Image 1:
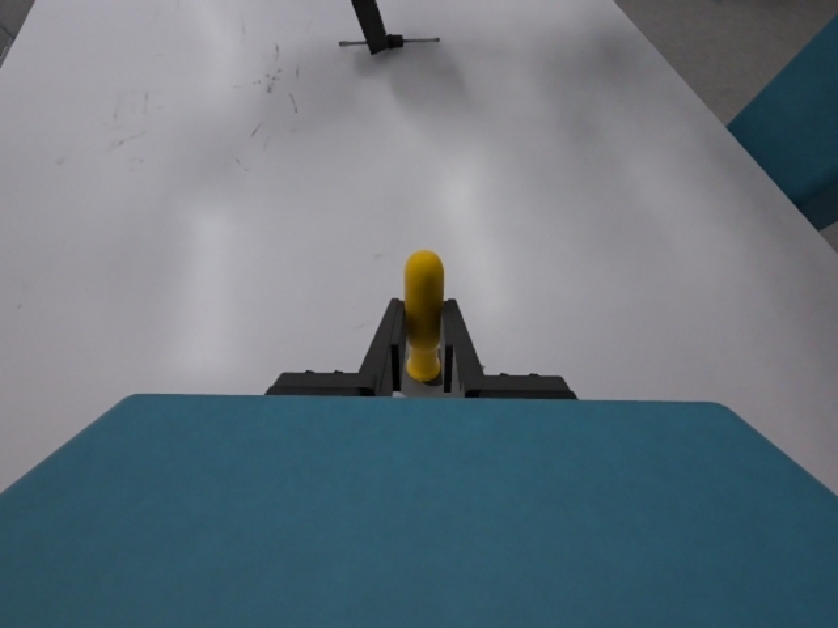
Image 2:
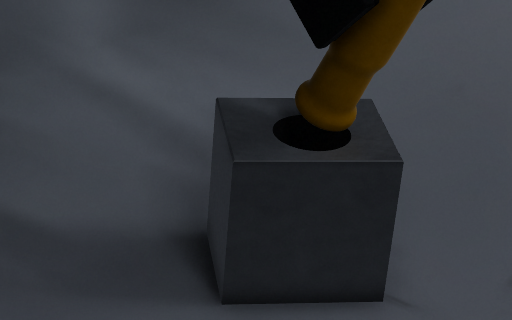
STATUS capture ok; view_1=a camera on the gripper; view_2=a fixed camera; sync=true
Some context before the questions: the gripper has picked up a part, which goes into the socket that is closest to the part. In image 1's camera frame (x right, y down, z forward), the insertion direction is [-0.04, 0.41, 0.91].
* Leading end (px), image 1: [423, 368]
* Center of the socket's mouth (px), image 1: [433, 366]
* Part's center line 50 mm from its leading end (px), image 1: [423, 301]
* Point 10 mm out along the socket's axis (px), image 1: [435, 361]
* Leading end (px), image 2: [322, 110]
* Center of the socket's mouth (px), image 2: [311, 132]
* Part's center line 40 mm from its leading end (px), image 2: [381, 10]
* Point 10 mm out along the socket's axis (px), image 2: [315, 101]
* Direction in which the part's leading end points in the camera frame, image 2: [-0.37, 0.66, 0.65]
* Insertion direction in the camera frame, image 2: [-0.08, 0.88, 0.47]
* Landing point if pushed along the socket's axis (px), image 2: [321, 124]
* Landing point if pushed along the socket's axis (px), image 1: [423, 370]
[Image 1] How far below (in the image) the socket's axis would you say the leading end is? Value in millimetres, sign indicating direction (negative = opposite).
2.4
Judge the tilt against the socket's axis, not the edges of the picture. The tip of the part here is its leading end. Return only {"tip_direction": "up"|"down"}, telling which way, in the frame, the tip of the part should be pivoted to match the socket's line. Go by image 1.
{"tip_direction": "up"}
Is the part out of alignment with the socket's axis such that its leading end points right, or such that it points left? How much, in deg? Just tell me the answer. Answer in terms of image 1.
Right, 2.5°
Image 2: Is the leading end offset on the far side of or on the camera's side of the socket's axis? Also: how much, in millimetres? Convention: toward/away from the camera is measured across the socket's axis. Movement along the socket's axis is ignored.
Far side, 6.2 mm
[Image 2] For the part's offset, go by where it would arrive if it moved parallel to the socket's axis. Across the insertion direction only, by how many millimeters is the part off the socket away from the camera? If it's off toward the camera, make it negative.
+6.2 mm
